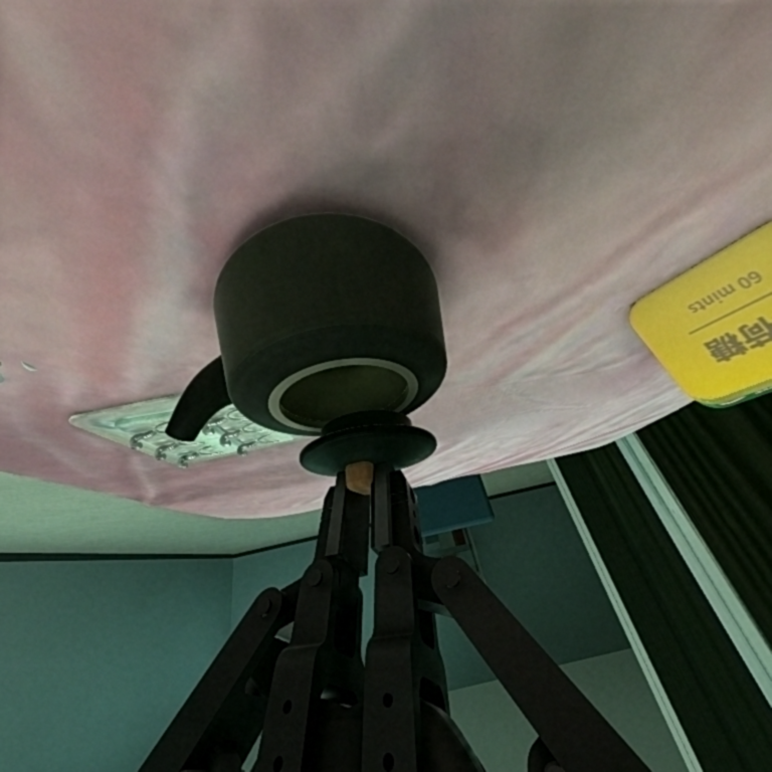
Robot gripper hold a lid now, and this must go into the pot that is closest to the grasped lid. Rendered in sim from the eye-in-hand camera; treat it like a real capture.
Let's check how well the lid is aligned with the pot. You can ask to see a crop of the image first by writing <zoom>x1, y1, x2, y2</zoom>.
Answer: <zoom>260, 320, 500, 560</zoom>
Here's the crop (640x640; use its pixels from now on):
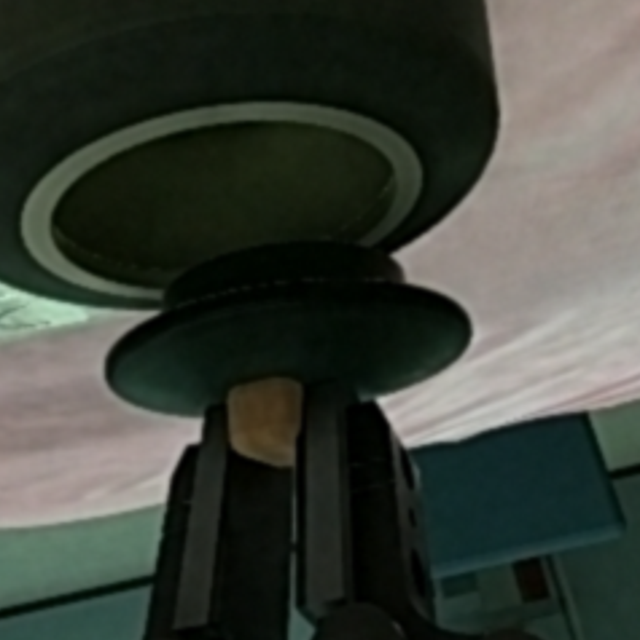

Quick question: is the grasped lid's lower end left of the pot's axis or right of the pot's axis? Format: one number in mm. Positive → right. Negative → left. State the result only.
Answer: +6.5
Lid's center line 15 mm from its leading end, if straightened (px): (300, 377)
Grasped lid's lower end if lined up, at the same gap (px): (233, 237)

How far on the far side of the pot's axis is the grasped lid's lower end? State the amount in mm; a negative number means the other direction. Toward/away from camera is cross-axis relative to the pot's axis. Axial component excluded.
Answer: +25.0

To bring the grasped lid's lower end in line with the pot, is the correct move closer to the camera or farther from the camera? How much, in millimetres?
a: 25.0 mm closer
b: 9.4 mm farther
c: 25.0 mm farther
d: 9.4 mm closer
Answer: a

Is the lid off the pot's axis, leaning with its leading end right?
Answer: Yes

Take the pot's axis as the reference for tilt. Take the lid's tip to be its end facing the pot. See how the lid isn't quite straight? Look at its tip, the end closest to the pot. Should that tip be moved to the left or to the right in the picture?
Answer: Left
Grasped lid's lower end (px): (285, 293)
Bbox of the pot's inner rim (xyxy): [49, 121, 398, 291]
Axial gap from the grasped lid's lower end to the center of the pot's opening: 3.1 mm
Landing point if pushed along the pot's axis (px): (282, 277)
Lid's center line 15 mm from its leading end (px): (294, 378)

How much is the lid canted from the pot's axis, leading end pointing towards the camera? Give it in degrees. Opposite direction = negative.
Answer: -0.5
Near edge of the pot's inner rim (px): (210, 124)
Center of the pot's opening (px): (231, 219)
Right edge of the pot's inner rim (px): (398, 191)
